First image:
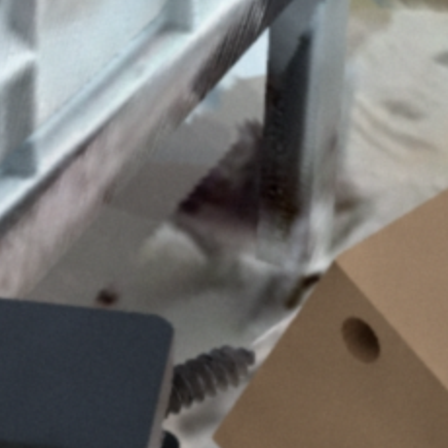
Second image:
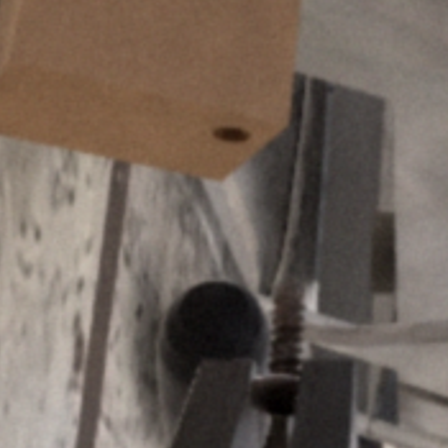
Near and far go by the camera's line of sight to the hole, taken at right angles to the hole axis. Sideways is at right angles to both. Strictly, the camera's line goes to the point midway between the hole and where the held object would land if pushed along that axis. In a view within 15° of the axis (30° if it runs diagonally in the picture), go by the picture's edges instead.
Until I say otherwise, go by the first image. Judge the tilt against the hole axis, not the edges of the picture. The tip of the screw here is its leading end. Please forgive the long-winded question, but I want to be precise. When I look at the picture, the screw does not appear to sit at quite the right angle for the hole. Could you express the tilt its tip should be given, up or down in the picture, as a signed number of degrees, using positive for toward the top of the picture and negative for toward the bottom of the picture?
+7°

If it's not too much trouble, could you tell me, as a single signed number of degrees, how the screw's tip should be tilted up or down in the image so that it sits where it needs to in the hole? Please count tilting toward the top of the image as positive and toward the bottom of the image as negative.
+7°

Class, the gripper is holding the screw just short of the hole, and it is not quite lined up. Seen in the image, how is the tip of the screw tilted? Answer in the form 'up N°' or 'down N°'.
down 7°

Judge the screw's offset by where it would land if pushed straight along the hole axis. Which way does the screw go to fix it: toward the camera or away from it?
Away from the camera, 8.9 mm.

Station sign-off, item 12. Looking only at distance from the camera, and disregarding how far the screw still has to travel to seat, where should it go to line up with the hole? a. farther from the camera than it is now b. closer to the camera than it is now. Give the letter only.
a

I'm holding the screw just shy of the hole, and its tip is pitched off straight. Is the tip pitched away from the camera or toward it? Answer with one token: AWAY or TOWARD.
TOWARD

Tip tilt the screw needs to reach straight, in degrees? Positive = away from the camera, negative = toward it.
+4°

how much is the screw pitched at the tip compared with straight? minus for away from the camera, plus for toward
+4°

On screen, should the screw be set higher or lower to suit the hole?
lower
